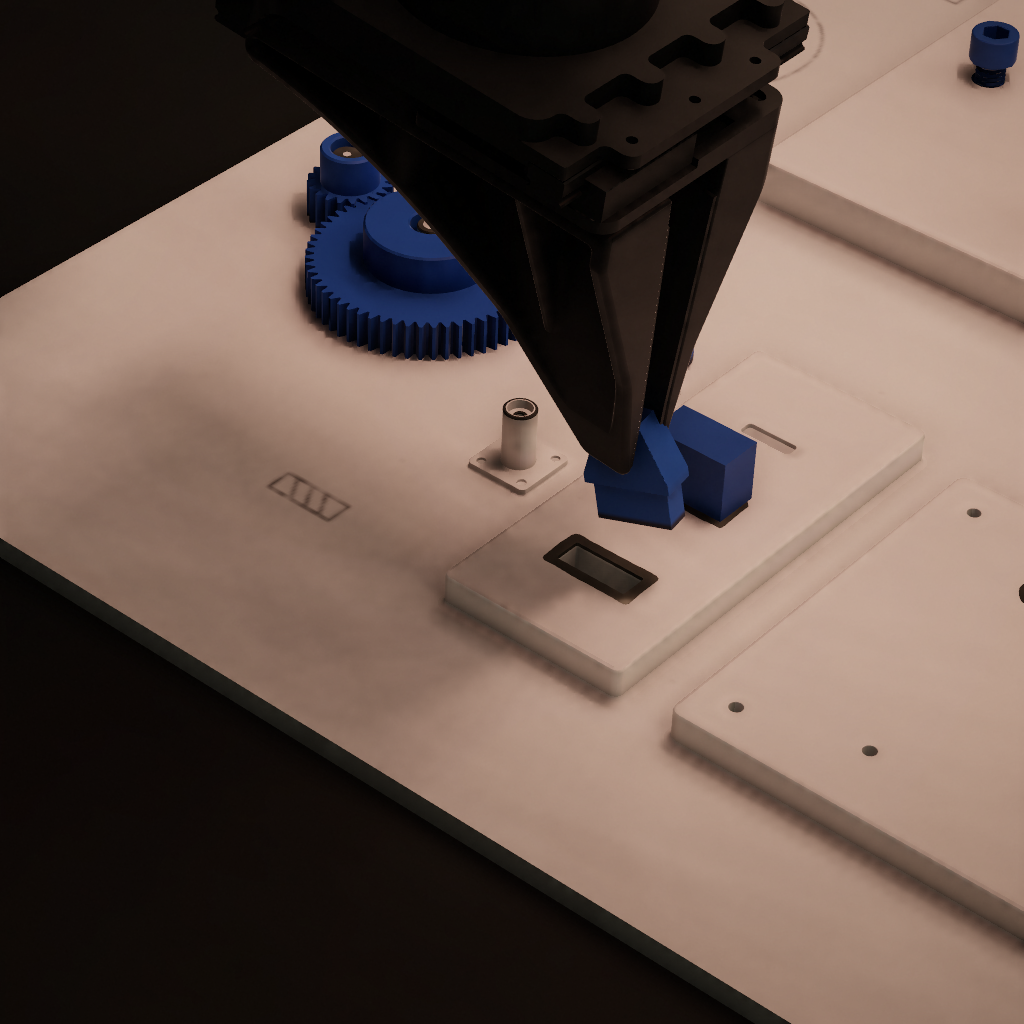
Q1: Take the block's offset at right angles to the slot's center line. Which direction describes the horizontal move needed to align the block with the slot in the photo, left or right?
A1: Left
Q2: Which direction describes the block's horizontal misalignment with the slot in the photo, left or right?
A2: Right
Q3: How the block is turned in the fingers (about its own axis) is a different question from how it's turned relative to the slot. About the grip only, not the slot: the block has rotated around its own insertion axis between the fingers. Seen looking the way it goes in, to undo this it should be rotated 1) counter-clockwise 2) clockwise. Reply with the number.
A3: 2
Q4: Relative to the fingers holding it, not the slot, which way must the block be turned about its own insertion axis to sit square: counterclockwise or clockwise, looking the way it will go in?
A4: Clockwise
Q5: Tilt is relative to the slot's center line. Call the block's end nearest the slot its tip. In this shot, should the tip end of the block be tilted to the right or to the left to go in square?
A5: It should be tilted to the left.
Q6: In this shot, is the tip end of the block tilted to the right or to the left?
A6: It's tilted to the right.
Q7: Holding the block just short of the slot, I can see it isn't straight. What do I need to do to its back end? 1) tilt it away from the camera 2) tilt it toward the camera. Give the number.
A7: 2
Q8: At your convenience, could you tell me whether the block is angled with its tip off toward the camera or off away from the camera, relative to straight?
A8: Toward
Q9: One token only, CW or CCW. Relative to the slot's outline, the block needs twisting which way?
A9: CW
